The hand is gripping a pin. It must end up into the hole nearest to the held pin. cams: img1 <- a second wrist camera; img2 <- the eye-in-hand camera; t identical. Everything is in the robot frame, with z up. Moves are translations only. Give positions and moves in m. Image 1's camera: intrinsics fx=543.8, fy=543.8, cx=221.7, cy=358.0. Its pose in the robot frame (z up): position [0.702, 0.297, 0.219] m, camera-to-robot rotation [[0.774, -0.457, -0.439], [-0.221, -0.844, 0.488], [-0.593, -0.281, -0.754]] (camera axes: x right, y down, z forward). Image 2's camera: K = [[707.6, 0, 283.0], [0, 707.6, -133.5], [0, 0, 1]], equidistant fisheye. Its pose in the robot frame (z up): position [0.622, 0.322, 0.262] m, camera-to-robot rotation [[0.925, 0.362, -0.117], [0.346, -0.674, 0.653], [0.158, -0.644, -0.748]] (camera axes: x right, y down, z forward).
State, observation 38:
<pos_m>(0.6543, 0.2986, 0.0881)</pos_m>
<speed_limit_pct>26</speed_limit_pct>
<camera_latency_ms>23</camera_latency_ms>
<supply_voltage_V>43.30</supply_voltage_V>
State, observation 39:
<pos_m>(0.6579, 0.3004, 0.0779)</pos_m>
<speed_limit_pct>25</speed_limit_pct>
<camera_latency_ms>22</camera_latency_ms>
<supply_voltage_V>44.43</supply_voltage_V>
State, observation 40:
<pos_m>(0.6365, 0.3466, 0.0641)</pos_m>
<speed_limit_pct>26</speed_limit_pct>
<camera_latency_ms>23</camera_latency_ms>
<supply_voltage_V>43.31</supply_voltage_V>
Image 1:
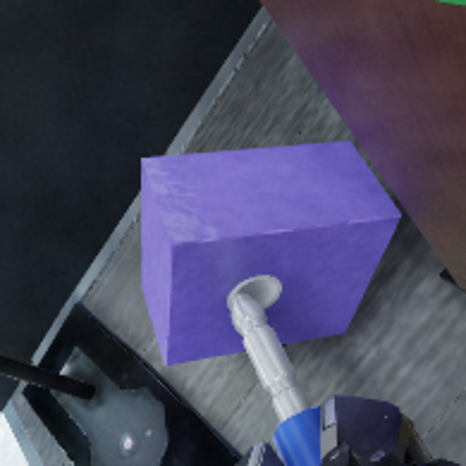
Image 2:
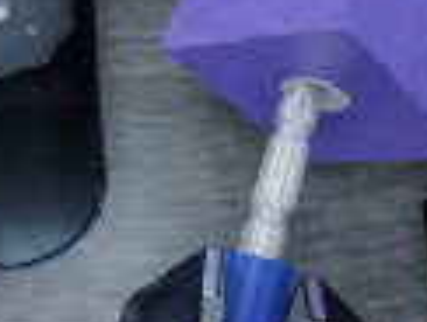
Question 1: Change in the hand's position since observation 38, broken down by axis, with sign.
(-0.0178, 0.0480, -0.0240)
